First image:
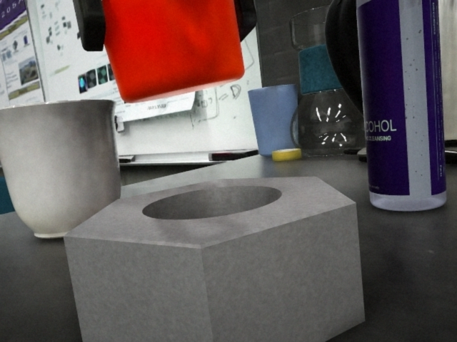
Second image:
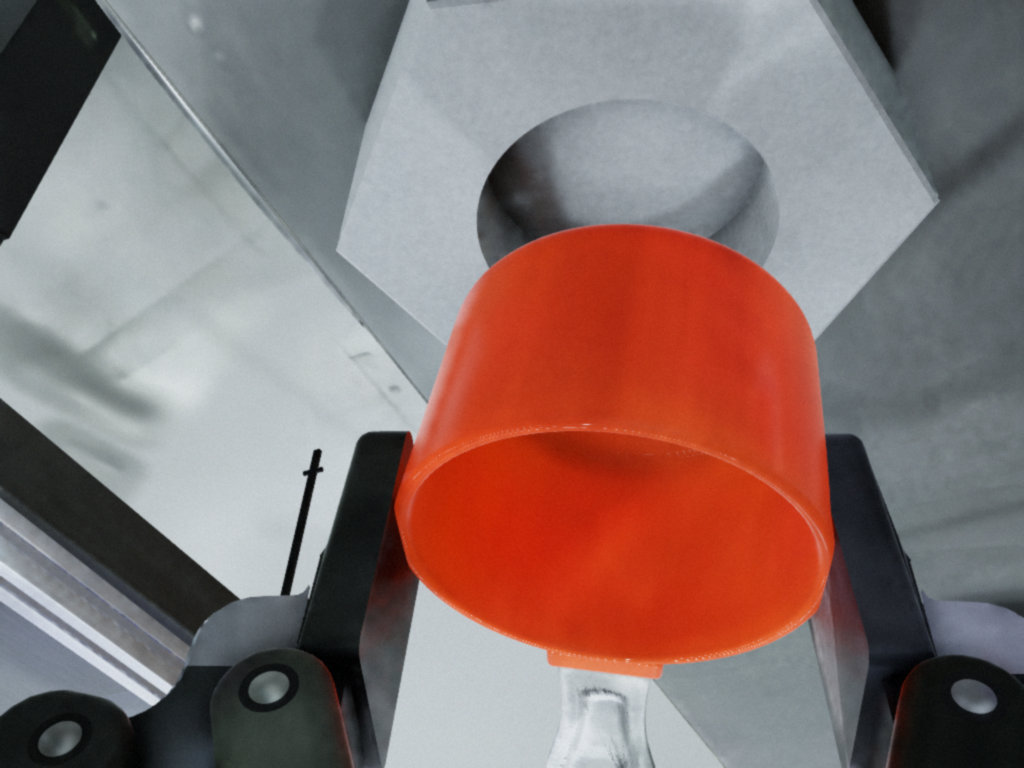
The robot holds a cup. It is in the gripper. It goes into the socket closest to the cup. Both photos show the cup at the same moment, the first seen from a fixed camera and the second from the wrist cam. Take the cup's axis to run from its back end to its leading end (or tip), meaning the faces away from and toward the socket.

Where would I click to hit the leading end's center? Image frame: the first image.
(185, 91)
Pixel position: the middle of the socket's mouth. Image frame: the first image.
(212, 199)
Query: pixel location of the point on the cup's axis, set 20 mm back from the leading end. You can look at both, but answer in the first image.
(173, 41)
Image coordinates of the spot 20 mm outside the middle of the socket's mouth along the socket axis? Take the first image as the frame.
(205, 149)
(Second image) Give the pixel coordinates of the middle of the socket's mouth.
(626, 228)
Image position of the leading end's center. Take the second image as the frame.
(632, 350)
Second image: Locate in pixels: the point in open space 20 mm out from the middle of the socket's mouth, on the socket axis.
(629, 306)
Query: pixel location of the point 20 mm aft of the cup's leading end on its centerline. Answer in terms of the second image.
(619, 462)
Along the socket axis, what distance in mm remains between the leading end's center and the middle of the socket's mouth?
44 mm
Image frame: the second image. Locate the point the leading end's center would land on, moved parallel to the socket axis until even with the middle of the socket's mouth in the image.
(624, 165)
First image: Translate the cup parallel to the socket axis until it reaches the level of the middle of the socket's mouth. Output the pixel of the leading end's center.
(199, 195)
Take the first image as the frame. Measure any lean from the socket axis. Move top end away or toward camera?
away
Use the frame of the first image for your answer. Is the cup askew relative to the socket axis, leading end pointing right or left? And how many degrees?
6° right
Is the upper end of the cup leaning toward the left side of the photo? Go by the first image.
Yes
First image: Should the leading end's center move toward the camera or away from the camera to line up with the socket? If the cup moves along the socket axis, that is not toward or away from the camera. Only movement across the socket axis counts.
toward
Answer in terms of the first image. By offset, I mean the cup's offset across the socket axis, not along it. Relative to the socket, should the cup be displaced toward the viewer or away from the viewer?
Toward the viewer
